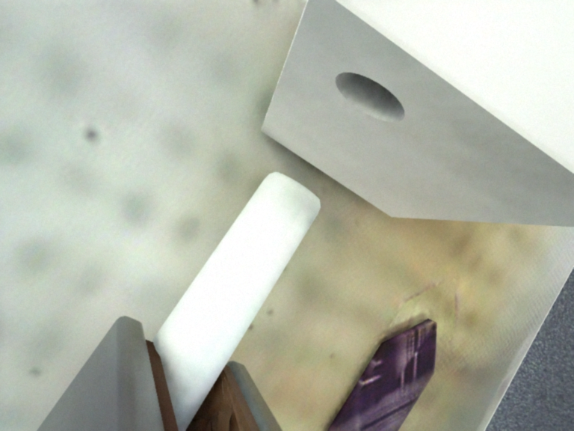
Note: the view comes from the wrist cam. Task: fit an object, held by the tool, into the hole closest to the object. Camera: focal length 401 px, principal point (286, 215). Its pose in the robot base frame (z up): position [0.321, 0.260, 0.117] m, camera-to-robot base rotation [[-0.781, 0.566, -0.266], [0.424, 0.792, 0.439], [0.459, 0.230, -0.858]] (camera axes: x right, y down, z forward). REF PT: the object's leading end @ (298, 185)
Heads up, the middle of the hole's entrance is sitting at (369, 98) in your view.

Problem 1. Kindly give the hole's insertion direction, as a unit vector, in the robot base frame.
[-0.91, -0.42, 0.00]

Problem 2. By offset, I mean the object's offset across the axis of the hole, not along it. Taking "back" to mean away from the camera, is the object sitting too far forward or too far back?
too far back

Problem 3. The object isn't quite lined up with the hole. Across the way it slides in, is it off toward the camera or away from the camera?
away

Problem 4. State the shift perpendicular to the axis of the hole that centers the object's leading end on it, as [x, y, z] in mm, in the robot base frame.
[0.1, -0.3, 4.9]

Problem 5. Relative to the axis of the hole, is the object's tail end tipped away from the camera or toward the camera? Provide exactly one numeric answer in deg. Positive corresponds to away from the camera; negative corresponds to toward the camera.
0

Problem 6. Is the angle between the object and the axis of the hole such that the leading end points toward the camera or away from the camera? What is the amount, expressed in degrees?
0°

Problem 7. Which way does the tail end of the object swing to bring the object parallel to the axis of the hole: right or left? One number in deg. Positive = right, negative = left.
1

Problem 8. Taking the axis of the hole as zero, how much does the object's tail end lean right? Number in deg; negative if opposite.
-1

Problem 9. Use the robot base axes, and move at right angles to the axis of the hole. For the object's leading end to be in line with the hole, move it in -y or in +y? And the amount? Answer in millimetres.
-y, 0.3 mm

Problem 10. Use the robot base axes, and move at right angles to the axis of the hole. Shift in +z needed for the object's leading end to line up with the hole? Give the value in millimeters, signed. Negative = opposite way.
4.9

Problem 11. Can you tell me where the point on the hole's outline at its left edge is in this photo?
(335, 77)

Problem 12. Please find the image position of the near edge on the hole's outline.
(379, 83)

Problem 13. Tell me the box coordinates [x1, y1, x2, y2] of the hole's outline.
[335, 72, 404, 122]

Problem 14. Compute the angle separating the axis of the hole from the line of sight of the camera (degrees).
67°

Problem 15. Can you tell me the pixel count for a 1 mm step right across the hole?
6.6

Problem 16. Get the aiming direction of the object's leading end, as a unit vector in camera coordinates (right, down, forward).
[0.54, -0.84, 0.06]

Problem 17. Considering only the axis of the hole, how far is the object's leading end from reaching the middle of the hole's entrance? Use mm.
16.4 mm

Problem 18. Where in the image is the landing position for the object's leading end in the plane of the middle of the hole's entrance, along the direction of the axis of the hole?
(351, 100)

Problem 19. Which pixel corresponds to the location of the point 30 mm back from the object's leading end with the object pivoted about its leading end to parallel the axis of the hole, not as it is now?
(196, 347)

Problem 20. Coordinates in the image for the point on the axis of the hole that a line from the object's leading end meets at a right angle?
(312, 189)
